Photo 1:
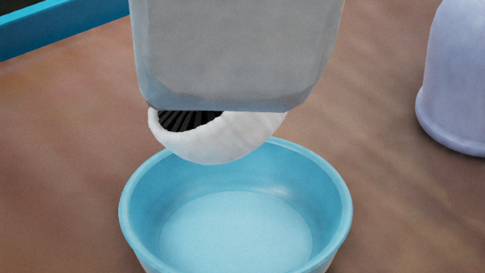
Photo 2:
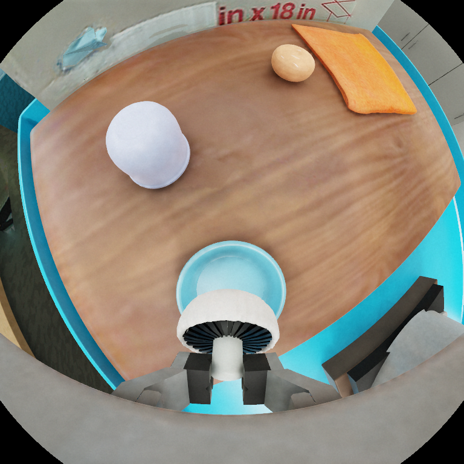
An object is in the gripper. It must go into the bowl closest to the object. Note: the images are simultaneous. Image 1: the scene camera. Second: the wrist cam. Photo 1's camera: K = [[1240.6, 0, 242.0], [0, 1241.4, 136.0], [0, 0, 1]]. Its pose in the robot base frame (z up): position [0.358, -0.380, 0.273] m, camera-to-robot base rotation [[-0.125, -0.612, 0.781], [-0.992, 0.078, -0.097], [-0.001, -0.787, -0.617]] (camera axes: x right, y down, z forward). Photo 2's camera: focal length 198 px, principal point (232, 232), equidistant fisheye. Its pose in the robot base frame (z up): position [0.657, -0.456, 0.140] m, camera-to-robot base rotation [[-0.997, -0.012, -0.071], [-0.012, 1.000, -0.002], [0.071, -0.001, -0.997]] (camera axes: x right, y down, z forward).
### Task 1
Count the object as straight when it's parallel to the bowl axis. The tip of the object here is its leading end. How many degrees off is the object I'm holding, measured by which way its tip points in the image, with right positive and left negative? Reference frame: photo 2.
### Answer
9.2°

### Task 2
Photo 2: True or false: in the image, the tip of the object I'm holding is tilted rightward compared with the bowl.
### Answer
True

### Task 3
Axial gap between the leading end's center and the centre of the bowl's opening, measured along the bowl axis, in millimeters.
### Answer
28.8 mm

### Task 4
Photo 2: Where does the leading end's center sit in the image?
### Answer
(228, 309)

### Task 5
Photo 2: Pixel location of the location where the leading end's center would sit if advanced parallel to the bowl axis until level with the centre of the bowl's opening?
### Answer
(226, 292)

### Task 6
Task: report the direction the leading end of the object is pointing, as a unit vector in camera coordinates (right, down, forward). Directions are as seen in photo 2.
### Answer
[0.01, -0.55, 0.83]

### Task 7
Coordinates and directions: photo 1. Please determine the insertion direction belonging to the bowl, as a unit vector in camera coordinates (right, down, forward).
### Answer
[0.00, 0.79, 0.62]

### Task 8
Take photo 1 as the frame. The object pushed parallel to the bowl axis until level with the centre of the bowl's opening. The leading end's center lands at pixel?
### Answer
(245, 194)

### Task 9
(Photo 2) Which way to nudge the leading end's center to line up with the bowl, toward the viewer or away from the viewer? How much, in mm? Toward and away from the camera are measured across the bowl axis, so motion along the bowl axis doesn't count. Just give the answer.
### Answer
4.1 mm away

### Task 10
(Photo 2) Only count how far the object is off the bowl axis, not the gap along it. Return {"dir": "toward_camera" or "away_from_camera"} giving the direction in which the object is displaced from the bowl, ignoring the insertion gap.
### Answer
{"dir": "toward_camera"}

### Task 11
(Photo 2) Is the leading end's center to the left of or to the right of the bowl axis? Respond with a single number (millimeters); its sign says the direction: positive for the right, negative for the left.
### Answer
-3.2

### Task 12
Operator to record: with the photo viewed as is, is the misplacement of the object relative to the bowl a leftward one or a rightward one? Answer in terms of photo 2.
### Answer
Leftward

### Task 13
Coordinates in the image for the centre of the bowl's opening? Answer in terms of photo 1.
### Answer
(235, 203)

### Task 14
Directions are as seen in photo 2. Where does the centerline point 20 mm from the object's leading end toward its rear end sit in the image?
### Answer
(227, 345)

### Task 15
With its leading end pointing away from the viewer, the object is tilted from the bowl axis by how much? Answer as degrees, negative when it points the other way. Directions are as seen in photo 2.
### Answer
-32.8

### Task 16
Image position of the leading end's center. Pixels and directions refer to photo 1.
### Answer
(245, 121)

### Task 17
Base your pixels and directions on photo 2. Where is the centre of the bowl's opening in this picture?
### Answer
(232, 297)

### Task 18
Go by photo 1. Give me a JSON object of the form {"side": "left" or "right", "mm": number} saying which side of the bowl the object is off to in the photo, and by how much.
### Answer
{"side": "right", "mm": 3.0}
